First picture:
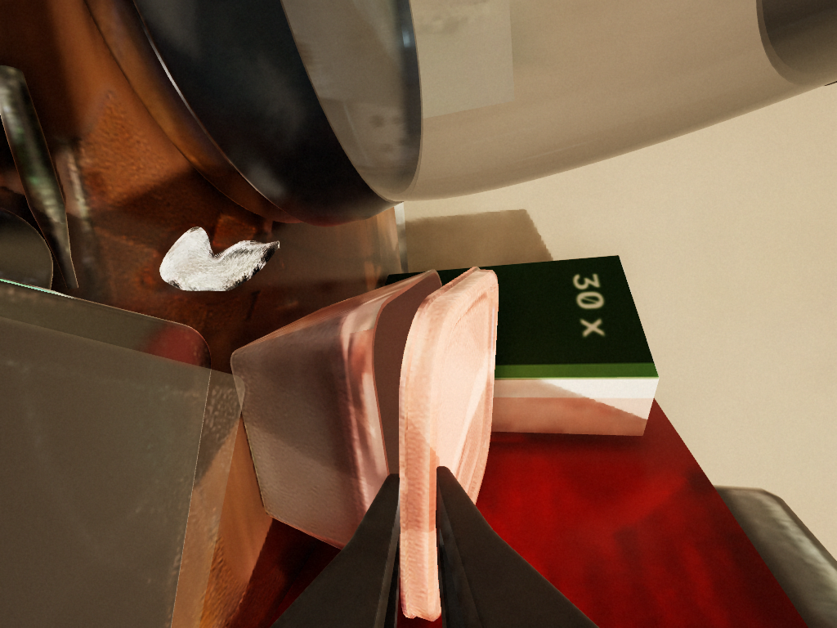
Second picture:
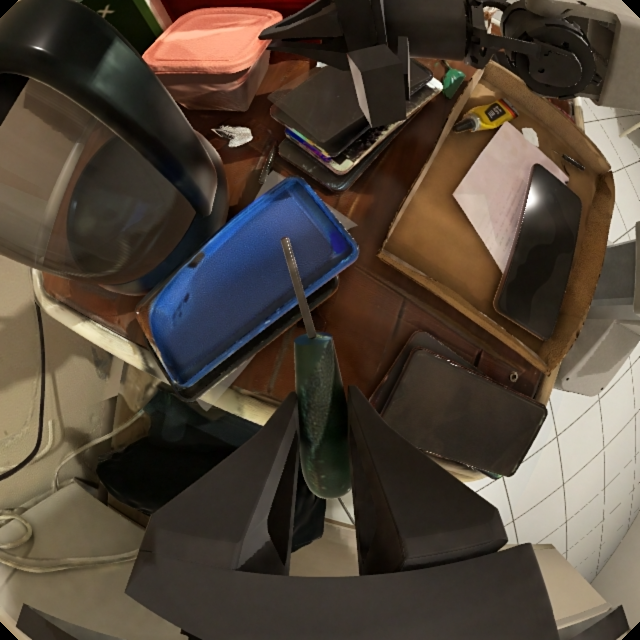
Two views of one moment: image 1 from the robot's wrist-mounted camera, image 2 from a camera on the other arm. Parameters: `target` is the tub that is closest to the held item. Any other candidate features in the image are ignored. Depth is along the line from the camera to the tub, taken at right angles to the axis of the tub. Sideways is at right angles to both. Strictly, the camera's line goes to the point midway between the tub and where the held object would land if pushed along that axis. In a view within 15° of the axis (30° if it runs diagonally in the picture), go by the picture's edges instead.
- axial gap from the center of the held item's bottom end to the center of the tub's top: 10.1 mm
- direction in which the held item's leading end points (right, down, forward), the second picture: [-0.08, 0.09, 0.99]

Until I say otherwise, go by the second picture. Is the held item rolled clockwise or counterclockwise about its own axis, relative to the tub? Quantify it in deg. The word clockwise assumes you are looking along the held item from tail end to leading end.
0°
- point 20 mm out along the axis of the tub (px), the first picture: [477, 399]
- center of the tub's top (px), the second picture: [210, 48]
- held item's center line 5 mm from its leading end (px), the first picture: [463, 413]
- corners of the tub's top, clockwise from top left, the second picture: [188, 23], [280, 19], [240, 85], [142, 88]
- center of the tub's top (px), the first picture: [428, 399]
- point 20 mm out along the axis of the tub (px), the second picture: [203, 33]

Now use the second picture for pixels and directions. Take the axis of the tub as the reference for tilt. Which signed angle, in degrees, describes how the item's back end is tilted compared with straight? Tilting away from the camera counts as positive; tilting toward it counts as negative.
+3°
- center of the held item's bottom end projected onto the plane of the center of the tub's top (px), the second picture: [215, 46]
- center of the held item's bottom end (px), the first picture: [451, 411]

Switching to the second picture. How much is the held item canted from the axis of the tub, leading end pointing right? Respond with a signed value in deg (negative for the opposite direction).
-8

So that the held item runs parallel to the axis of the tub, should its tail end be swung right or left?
left
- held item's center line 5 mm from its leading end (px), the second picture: [211, 34]
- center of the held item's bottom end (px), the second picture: [212, 38]
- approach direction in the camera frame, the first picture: [-0.96, 0.05, 0.27]
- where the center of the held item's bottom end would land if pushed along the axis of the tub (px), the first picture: [426, 411]
